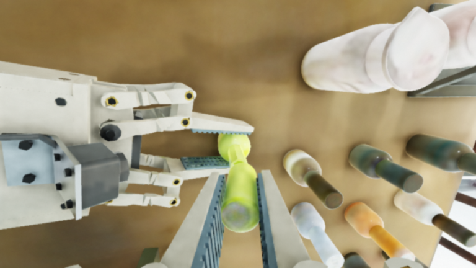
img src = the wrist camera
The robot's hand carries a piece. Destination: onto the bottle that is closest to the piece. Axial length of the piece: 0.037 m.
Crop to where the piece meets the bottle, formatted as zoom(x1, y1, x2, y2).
zoom(200, 130, 320, 250)
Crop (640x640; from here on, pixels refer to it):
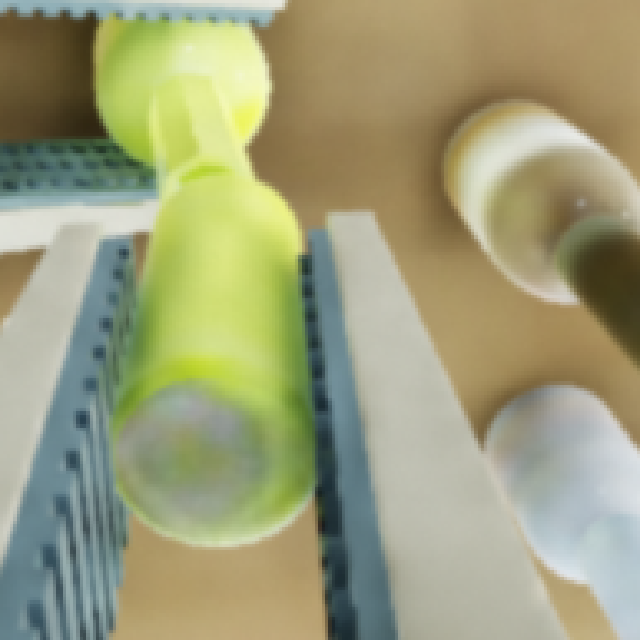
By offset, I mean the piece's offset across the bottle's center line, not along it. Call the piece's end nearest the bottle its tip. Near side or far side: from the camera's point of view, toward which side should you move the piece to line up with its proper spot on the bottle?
Far side
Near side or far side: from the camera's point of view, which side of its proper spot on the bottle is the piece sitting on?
Near side
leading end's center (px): (225, 239)
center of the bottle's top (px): (209, 198)
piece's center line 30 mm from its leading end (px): (216, 408)
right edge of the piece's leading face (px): (298, 225)
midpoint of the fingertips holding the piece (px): (220, 328)
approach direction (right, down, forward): [-0.10, -0.27, 0.96]
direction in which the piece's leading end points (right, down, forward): [0.05, -0.27, 0.96]
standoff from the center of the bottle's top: 1.80 cm
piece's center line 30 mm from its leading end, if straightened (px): (269, 406)
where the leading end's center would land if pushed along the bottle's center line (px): (208, 174)
